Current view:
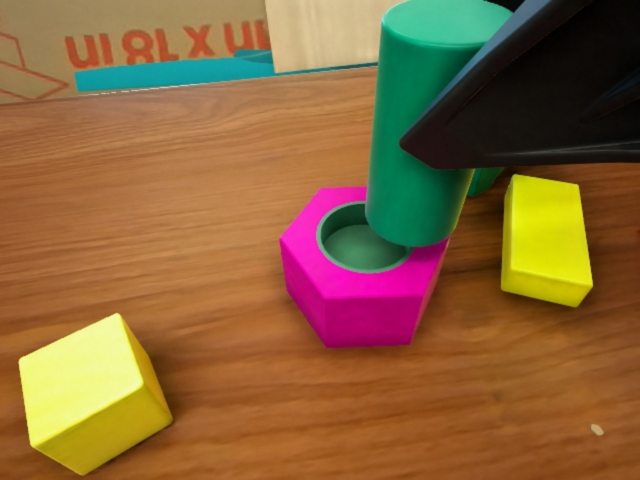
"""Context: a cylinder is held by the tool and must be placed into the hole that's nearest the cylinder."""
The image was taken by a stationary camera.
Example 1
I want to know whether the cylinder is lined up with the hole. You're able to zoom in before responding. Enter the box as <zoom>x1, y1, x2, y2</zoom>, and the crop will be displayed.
<zoom>220, 0, 600, 380</zoom>
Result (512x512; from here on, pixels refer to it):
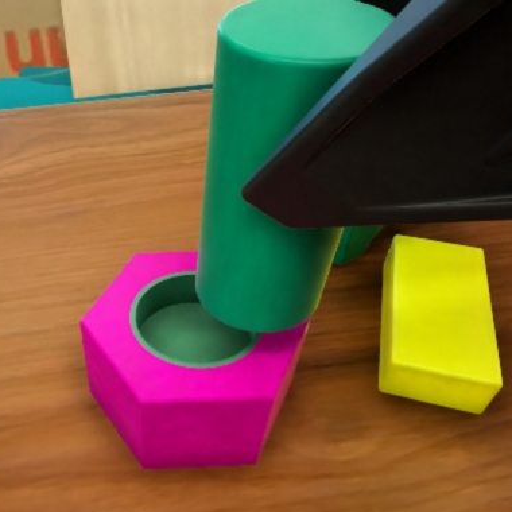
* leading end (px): (256, 288)
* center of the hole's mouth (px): (196, 315)
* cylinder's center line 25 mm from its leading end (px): (271, 203)
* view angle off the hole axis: 44°
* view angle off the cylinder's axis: 47°
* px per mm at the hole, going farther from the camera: 2.7
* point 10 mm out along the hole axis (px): (198, 288)
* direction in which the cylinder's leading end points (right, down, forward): [0.03, 0.67, 0.74]
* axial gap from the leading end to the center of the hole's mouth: 12.2 mm
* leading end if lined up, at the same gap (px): (198, 282)
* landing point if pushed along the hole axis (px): (250, 322)
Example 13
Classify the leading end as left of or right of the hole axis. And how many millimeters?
14.1 mm right
